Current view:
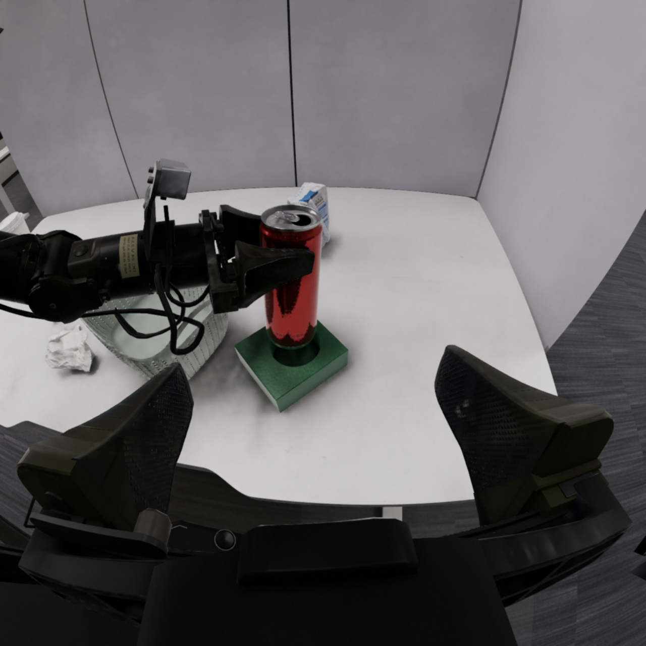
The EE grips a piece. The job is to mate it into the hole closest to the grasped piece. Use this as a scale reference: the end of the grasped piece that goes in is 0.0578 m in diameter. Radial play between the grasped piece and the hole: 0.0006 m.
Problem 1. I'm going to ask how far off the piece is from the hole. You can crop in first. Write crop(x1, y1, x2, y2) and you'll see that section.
crop(190, 200, 420, 430)
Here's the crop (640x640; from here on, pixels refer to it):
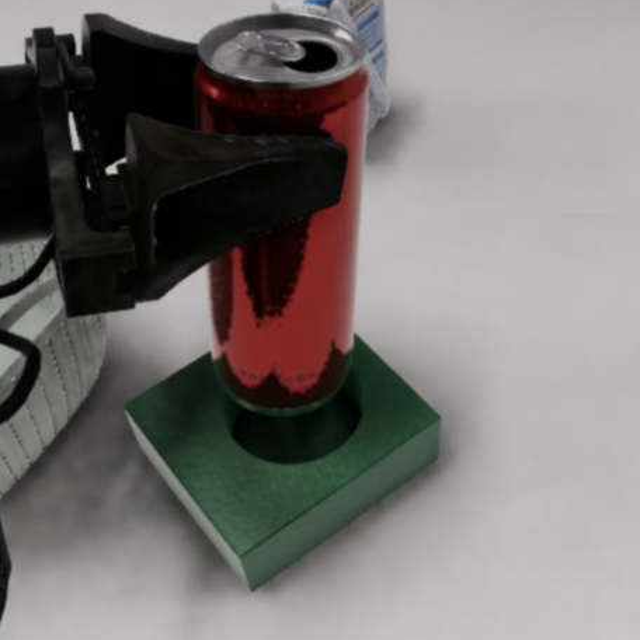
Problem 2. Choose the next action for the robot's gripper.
Swing the piece's upper end 6° to the left and 8° toward the viewer, pivoting on its bottom. Move the piece 2.2 mm to the right and 12.8 mm toward the viewer. Then push it straight in.
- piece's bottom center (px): x=282, y=370
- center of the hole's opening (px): x=292, y=402
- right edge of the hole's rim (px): x=362, y=390
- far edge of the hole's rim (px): x=283, y=347
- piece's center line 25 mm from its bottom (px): x=281, y=326
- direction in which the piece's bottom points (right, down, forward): [-0.06, 0.73, 0.68]
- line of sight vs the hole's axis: 34°
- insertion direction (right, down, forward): [0.02, 0.61, 0.79]
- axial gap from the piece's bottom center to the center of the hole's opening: 5.9 mm
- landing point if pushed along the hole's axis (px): x=283, y=378
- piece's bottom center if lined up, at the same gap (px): x=291, y=394
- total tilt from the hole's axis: 10°
